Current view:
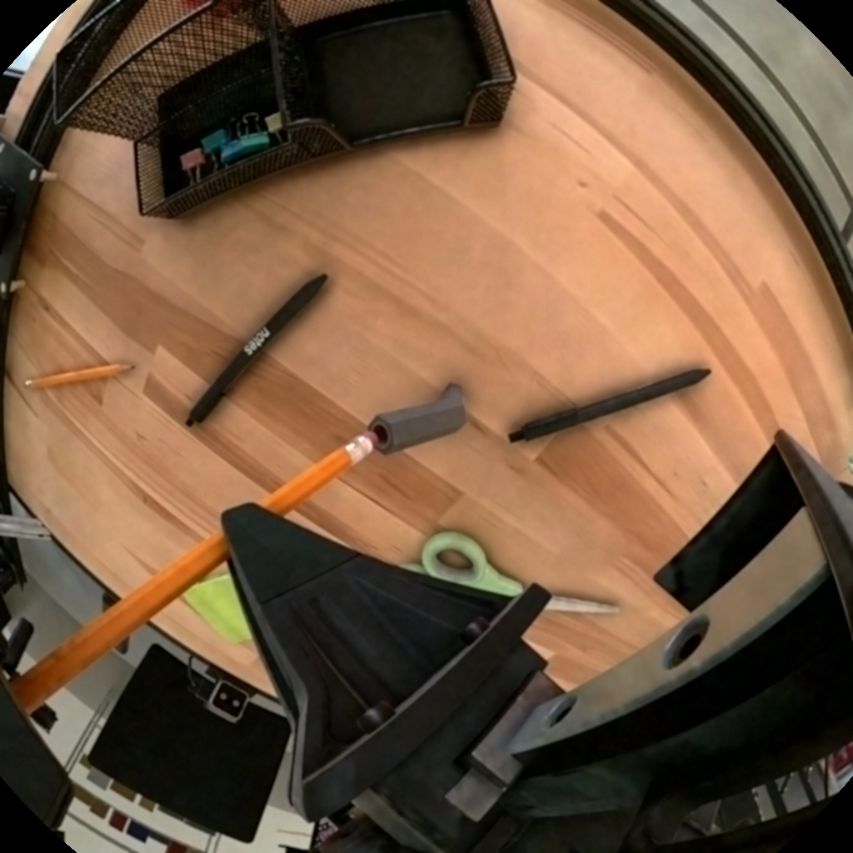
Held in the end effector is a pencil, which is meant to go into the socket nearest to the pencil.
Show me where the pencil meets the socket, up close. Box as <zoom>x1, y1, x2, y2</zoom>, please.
<zoom>280, 370, 420, 510</zoom>
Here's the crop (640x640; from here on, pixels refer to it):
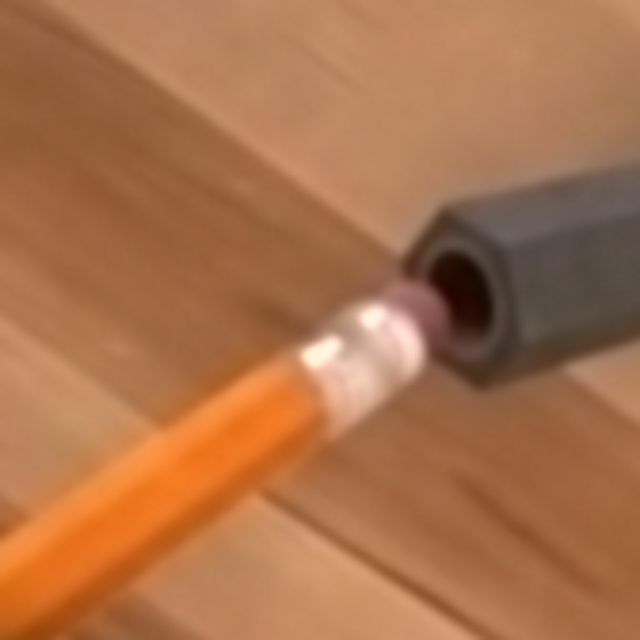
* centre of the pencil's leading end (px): (421, 314)
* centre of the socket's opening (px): (459, 299)
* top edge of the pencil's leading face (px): (405, 279)
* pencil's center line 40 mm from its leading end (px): (104, 538)
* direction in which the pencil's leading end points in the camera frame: [0.45, -0.37, 0.81]
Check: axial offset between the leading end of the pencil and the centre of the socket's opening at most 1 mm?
no
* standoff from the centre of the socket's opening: 4.7 mm
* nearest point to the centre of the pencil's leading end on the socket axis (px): (419, 310)
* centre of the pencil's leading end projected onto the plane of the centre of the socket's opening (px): (461, 303)
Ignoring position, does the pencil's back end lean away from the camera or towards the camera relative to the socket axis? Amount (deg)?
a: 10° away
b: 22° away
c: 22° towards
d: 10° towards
d
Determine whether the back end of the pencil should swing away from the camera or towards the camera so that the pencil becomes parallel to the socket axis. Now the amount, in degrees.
away, 10°
